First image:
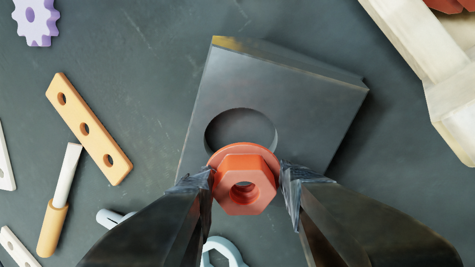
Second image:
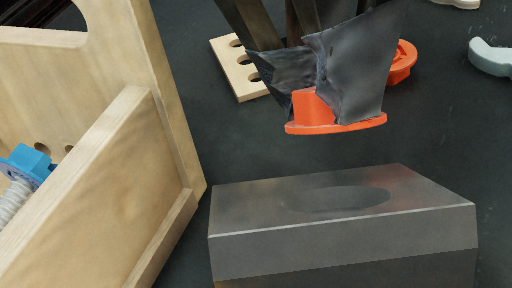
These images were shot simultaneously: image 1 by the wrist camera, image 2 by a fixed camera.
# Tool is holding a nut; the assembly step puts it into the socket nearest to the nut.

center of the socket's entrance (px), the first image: (240, 140)
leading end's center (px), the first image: (243, 174)
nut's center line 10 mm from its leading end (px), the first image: (244, 188)
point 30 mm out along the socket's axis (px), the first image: (243, 177)
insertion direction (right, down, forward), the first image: [-0.04, -0.51, 0.86]
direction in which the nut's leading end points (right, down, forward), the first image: [-0.03, -0.49, 0.87]
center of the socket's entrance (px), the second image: (336, 198)
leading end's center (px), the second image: (335, 126)
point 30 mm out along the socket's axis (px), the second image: (327, 111)
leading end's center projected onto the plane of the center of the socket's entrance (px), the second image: (342, 197)
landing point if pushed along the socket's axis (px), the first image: (240, 144)
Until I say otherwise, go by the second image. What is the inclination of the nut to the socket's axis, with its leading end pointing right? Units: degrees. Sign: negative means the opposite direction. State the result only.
1
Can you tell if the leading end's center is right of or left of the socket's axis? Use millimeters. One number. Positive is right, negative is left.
2.2
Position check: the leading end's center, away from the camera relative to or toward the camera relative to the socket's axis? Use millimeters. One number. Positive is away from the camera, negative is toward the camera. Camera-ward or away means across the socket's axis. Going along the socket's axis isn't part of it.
1.1
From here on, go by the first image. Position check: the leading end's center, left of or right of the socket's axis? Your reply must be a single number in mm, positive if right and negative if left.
-0.2
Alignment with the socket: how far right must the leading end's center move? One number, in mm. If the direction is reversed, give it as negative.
0.2
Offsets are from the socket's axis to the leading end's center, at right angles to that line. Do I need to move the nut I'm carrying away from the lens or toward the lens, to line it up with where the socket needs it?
I need to move it toward the lens.
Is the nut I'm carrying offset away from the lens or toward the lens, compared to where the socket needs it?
It's offset away from the lens.
